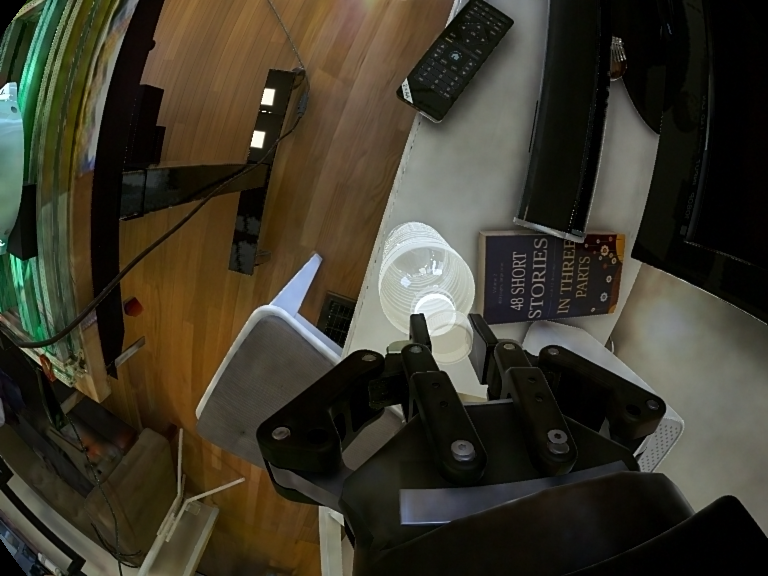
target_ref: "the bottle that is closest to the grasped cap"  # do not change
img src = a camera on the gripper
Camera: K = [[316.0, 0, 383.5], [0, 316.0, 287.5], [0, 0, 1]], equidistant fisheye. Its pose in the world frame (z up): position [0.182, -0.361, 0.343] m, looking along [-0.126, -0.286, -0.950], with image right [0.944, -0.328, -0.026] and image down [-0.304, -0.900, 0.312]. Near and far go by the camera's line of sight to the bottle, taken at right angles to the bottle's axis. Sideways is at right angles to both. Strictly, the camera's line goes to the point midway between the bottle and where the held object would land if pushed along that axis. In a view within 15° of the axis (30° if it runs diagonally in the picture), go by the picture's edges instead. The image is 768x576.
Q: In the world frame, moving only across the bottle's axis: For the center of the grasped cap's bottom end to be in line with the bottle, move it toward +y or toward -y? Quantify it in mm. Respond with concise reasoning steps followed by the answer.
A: Move to the right ≈ -2.4 mm, along [1.00, 0.02, 0.00]
Move further from the camera ≈ -8.6 mm, along [0.02, -1.00, 0.00]
y: -2.4 × 0.02 + -8.6 × -1.0 = 8.6 mm
=> 8.6 mm +y

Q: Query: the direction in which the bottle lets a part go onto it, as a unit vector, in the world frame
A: [0.00, 0.00, -1.00]

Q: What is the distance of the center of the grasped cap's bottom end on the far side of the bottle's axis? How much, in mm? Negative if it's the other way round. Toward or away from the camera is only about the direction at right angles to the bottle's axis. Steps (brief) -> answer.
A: Leading end at (445, 332), bottle at (435, 317)
Gap along the axis ≈ 3.4 mm
Pushed straight on, it lands at (444, 329)
Its miss has a component of 14.6 px further from the camera
Scale that way ≈ 1.68 px/mm
Offset = 14.6 / 1.68 = 8.7 mm
=> 8.7

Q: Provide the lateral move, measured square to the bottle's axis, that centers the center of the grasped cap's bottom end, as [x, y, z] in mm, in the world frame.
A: [-2.6, 8.6, 0.0]

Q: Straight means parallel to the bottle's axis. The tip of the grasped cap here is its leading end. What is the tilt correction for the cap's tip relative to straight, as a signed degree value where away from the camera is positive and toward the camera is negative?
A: +5°

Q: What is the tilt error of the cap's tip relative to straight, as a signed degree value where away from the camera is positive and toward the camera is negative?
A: -5°

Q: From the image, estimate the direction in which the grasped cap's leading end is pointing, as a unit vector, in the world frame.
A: [0.02, 0.09, -1.00]

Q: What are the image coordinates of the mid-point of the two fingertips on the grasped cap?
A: (444, 330)

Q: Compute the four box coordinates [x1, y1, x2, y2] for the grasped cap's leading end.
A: [419, 309, 471, 354]

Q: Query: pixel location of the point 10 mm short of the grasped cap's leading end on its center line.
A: (448, 342)

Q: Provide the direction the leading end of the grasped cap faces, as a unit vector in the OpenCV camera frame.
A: [0.01, -0.40, 0.92]

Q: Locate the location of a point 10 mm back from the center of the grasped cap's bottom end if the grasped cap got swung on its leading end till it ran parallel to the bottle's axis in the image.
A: (448, 341)

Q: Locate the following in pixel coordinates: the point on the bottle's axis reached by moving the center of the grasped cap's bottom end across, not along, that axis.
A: (436, 320)
